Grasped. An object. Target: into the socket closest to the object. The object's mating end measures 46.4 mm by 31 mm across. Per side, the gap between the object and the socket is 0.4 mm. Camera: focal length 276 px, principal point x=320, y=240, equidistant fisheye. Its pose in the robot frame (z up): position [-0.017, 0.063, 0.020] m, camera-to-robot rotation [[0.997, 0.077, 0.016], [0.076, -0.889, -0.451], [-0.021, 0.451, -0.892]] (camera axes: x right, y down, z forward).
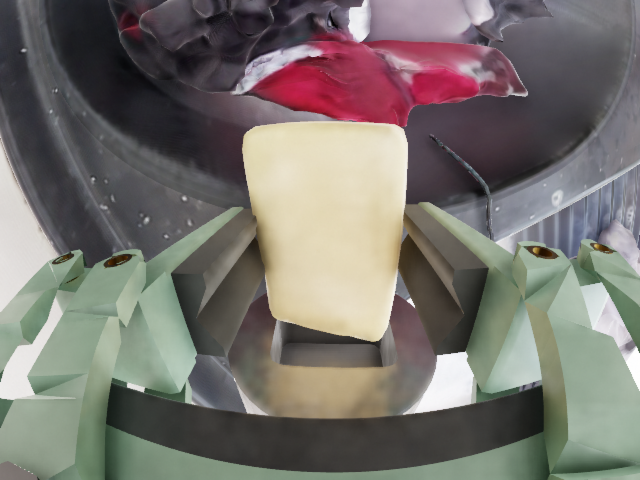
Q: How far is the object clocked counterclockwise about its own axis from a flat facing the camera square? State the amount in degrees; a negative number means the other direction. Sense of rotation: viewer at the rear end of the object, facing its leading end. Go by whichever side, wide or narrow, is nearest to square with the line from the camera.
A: -18
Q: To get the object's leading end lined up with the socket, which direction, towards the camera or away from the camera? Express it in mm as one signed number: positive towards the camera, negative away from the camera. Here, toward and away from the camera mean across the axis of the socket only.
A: 9.9
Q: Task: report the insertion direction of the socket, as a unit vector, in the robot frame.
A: [0.06, -1.00, 0.00]
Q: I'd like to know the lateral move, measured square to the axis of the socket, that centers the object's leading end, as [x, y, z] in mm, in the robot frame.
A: [-0.2, 0.0, 9.9]
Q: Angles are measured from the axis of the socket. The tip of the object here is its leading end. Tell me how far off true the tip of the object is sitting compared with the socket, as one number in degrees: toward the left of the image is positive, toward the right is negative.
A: -3°
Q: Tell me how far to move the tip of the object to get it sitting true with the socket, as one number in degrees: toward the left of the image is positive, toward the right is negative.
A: 3°
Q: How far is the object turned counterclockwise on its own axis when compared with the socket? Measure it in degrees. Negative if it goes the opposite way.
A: -19
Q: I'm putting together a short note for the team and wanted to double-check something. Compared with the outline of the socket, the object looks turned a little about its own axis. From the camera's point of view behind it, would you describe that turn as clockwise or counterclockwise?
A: Clockwise
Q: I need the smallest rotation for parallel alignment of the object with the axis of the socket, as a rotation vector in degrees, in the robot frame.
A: [0, 0, -3]
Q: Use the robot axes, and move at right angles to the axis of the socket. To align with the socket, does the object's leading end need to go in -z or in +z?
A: +z
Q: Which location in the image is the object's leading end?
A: x=334, y=311
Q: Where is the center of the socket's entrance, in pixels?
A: x=333, y=335
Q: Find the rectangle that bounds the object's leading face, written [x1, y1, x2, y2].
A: [272, 284, 390, 345]
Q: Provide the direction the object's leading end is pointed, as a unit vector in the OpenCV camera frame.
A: [0.04, 0.89, 0.45]
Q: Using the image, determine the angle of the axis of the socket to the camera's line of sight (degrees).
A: 43°
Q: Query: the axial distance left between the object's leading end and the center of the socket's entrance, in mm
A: 3.9 mm
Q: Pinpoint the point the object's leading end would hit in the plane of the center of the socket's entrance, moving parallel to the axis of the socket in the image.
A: x=333, y=318
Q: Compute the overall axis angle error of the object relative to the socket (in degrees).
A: 3°
